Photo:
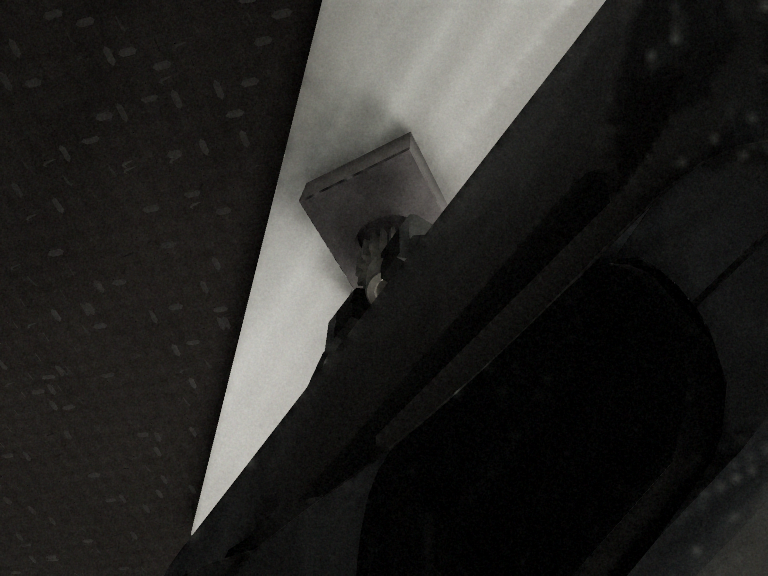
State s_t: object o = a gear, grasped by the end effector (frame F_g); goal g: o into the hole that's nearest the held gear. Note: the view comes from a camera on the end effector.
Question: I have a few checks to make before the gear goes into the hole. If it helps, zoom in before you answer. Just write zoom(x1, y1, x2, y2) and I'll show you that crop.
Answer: zoom(320, 150, 470, 300)
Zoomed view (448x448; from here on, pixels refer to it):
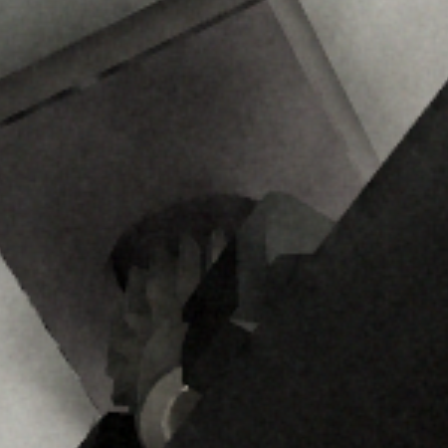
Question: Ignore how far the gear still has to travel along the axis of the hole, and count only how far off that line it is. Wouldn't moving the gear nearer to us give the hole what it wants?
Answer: Yes
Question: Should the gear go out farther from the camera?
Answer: No
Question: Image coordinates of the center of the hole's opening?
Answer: [215, 298]
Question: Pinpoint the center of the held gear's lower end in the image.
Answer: [218, 324]
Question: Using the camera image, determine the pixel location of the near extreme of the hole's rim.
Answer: [224, 193]
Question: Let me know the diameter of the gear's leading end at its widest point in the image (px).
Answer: 211
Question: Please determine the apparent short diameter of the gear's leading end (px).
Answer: 185
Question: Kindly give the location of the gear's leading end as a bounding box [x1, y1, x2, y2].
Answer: [113, 229, 323, 414]
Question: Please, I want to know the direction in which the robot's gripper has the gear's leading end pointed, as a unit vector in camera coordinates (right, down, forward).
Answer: [0.02, -0.51, 0.86]
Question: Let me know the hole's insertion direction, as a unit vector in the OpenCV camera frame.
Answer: [0.05, -0.50, 0.86]
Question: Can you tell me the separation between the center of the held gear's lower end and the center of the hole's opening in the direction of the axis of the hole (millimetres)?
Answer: 1.1
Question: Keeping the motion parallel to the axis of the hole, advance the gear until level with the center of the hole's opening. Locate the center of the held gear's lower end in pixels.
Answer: [218, 320]
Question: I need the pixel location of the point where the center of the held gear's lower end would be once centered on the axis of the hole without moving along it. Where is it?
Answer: [214, 302]
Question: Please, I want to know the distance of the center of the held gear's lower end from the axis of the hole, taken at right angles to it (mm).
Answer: 2.6
